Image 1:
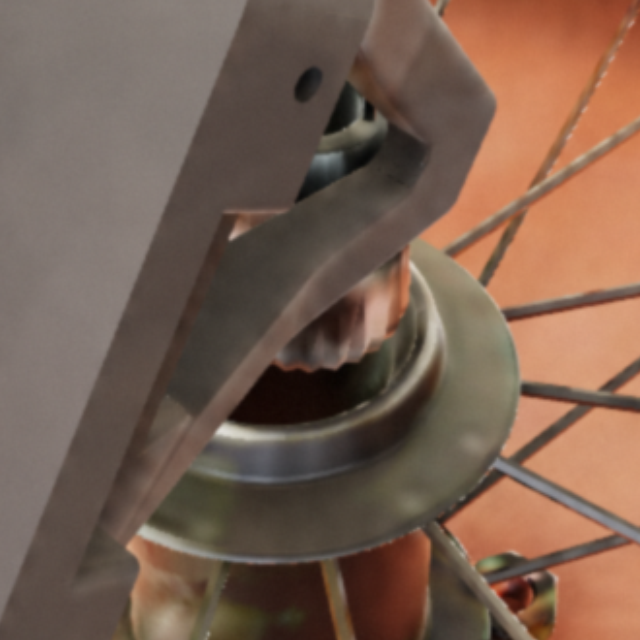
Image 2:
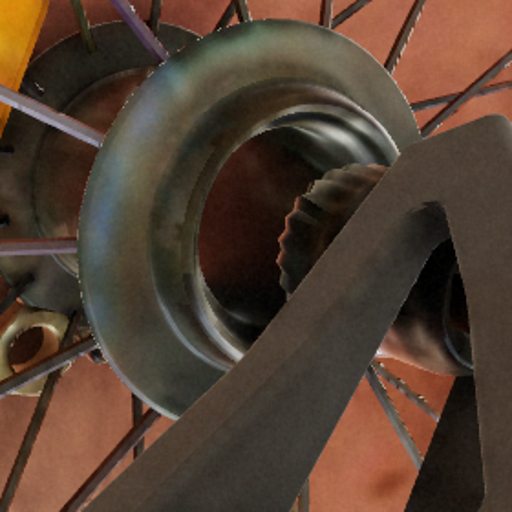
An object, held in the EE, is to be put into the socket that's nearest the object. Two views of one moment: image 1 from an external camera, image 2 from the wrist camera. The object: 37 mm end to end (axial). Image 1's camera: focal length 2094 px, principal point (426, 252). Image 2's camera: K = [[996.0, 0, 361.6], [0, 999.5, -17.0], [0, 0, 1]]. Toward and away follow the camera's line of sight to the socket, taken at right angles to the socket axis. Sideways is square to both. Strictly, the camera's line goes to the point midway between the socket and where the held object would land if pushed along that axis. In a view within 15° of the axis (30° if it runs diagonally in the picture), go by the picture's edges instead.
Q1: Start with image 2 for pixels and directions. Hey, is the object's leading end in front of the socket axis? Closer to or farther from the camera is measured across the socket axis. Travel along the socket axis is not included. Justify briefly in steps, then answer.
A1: Image 2: leading end at (342, 247), socket at (309, 233)
Image 1: leading end at (306, 308), socket at (275, 315)
Let g be the gap along the axis, d the offset away from image 2's camera, and s the offset downward in image 2
s ≈ 0.3 mm
In image 2 it looks 5.0 mm out along the axis: 0.58 g + 0.82 d = 5.0
In image 1 it looks 0.7 mm out along the axis: 0.71 g - 0.27 d - 0.65 s = 0.7
Solving: g = 2.8 mm, d = 4.1 mm
Answer: No

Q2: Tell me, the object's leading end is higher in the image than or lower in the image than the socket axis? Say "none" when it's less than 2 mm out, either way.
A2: none

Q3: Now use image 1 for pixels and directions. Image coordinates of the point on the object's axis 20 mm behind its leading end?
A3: (307, 178)

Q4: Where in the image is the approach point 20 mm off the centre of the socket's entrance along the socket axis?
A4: (274, 188)

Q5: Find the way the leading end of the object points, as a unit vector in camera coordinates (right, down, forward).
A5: [-0.04, 0.74, 0.67]

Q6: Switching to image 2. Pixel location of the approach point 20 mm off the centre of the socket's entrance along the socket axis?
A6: (398, 263)

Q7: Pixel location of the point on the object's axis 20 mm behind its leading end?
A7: (436, 276)

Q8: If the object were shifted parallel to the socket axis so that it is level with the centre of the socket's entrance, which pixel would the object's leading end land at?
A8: (330, 243)

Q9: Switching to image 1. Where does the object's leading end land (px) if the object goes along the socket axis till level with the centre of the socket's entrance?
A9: (306, 325)

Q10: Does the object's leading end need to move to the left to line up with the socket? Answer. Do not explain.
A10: Yes
